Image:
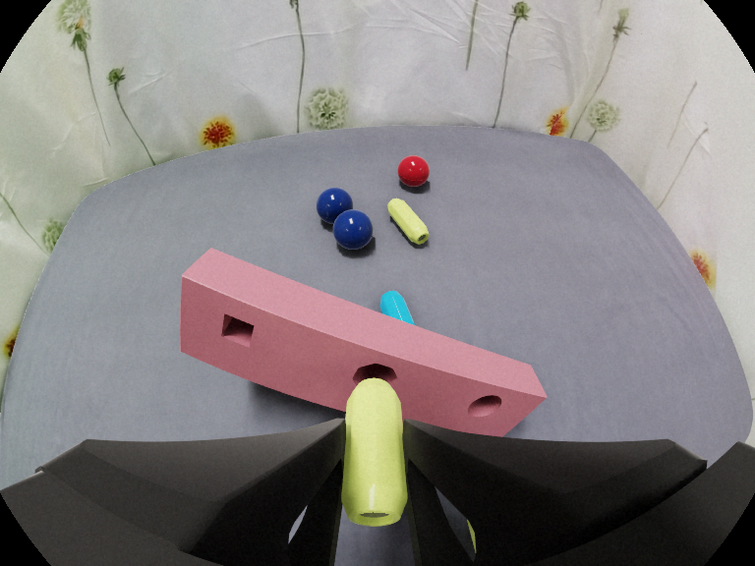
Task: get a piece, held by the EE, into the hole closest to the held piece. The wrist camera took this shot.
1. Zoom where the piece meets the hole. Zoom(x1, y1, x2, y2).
zoom(230, 256, 540, 566)
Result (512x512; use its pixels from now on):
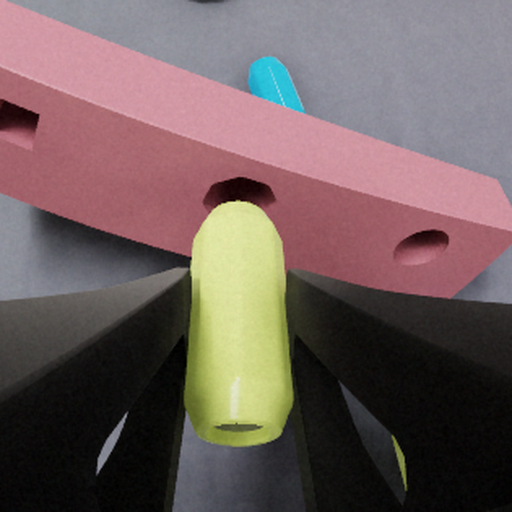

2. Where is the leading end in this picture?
[237, 222]

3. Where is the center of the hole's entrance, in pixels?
[239, 202]

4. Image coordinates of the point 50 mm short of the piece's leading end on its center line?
[238, 427]

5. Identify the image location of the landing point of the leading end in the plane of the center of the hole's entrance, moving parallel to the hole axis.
[237, 174]

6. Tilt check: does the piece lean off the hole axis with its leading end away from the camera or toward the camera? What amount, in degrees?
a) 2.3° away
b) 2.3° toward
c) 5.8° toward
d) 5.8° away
d

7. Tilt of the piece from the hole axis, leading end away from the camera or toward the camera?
Away

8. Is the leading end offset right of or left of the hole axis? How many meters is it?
Left, 0.0006 m

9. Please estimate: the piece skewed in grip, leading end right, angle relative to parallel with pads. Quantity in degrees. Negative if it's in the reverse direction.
+0.1

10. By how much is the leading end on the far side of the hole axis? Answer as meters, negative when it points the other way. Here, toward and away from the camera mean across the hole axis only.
-0.0110

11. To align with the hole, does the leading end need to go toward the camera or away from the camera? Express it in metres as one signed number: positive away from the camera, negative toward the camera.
+0.0110

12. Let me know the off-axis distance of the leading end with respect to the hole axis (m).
0.0110 m
